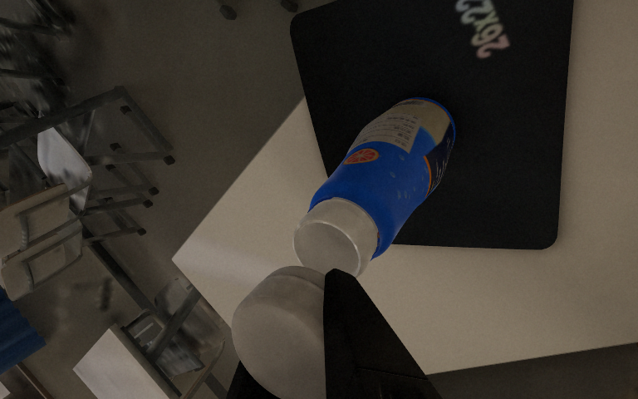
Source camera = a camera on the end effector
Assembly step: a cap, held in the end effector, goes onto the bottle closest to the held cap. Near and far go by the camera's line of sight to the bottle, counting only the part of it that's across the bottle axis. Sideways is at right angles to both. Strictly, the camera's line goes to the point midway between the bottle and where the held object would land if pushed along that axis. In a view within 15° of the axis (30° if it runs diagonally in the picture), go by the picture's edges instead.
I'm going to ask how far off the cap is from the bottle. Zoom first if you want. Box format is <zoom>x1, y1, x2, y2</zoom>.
<zoom>240, 170, 450, 380</zoom>
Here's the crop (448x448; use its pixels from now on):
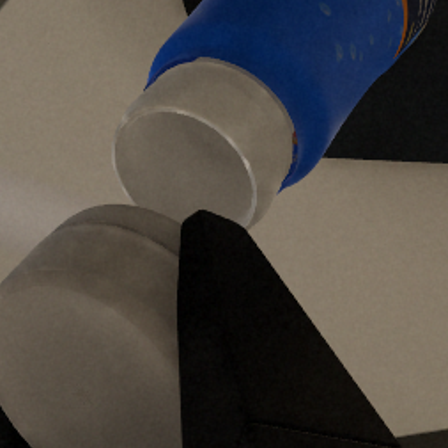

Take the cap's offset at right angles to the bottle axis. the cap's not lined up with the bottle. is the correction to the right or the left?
to the left

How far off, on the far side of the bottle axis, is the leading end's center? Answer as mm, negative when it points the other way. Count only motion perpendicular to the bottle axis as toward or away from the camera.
8.1

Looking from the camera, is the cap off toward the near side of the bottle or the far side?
Far side

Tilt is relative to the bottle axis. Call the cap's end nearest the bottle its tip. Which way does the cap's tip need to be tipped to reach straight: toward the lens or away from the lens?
Toward the lens, by 9°.

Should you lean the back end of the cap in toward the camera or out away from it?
away
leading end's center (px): (145,308)
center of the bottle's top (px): (182,176)
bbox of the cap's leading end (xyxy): [48, 200, 259, 409]
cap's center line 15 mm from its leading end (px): (101,369)
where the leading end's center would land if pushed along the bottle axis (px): (200,225)
